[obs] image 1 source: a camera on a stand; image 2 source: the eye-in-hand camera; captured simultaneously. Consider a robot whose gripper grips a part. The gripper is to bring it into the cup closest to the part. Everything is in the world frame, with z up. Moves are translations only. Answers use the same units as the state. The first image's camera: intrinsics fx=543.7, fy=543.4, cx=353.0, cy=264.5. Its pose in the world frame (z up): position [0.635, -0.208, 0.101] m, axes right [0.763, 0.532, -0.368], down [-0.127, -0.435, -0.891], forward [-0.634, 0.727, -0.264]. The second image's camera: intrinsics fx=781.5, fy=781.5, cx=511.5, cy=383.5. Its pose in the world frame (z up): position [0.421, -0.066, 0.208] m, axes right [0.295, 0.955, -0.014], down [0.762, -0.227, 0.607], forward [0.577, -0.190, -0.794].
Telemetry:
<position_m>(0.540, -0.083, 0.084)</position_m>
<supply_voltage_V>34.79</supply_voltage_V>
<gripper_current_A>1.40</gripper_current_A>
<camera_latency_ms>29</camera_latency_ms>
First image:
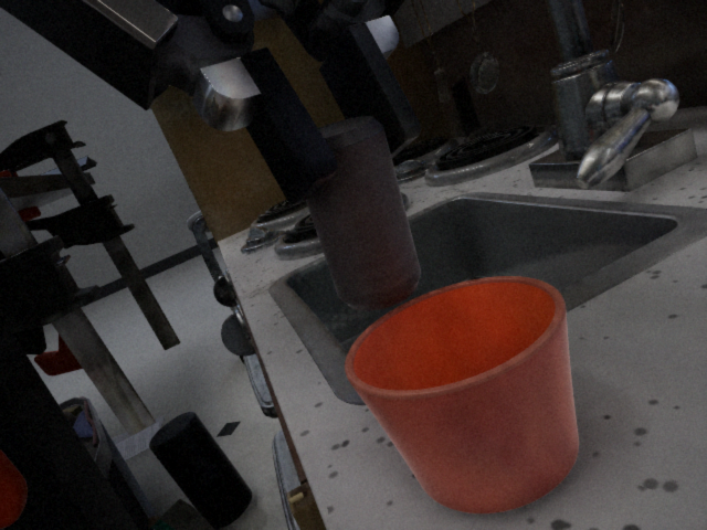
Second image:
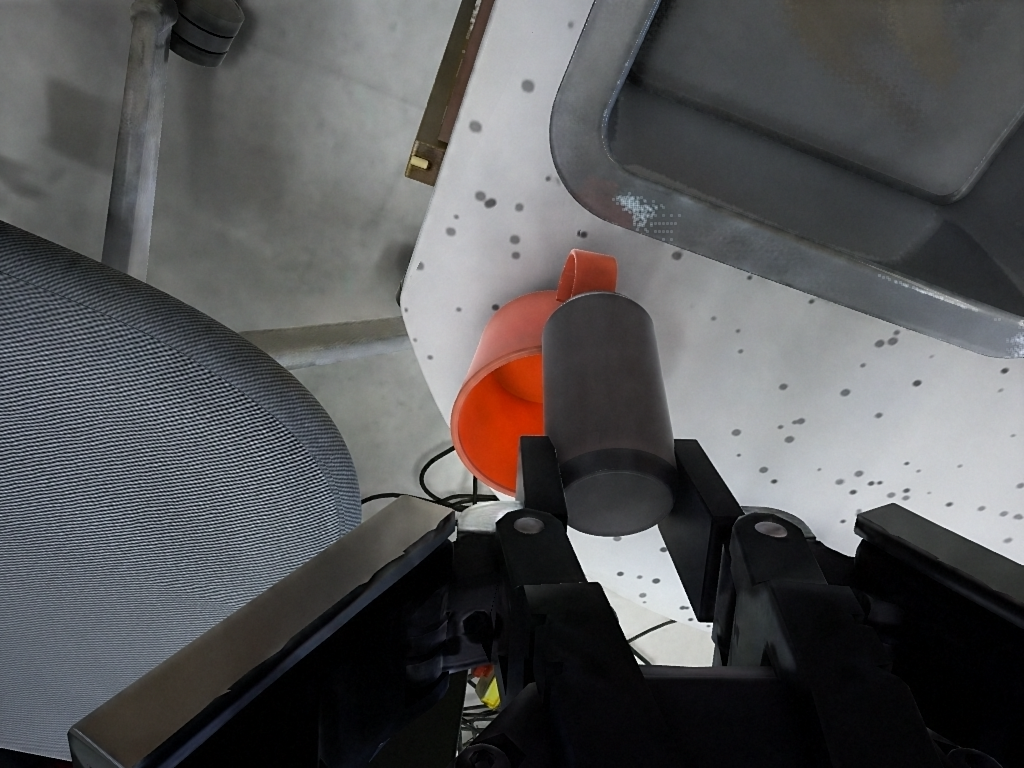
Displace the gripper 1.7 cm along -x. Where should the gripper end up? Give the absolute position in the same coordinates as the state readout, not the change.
(0.523, -0.083, 0.084)
